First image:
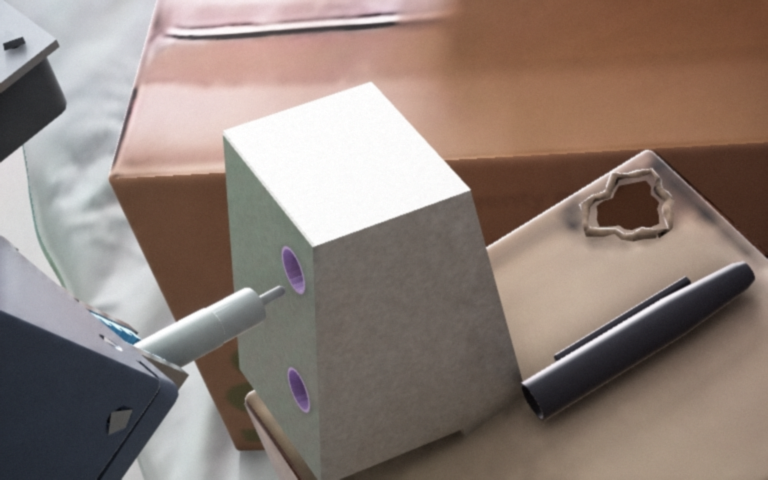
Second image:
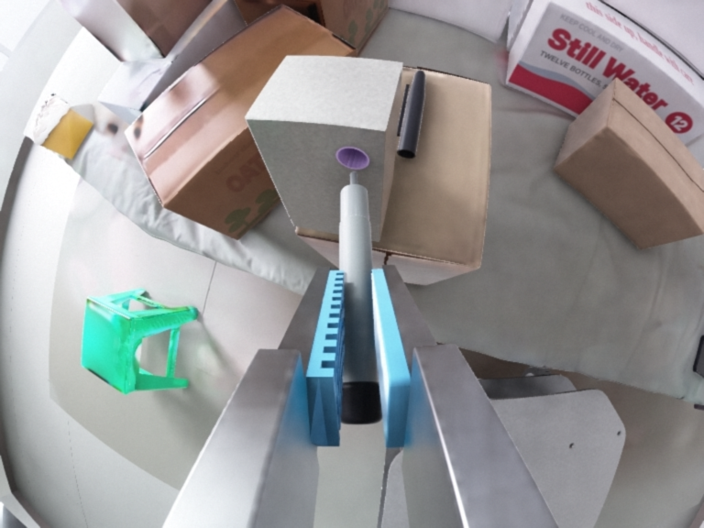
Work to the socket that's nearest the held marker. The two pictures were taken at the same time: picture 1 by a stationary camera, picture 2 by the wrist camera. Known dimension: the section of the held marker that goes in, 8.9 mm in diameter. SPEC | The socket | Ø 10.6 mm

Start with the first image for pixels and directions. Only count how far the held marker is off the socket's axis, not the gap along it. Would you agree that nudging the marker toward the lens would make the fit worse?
No
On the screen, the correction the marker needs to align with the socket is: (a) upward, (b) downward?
(a) upward
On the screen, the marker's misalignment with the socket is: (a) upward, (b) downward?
(b) downward
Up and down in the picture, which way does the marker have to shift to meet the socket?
Up
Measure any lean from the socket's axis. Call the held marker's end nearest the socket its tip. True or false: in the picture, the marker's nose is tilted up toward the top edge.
True
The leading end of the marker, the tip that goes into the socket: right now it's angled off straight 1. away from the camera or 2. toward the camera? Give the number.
1
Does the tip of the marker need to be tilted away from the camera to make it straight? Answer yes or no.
no
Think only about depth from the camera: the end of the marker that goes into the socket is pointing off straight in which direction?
Away from the camera
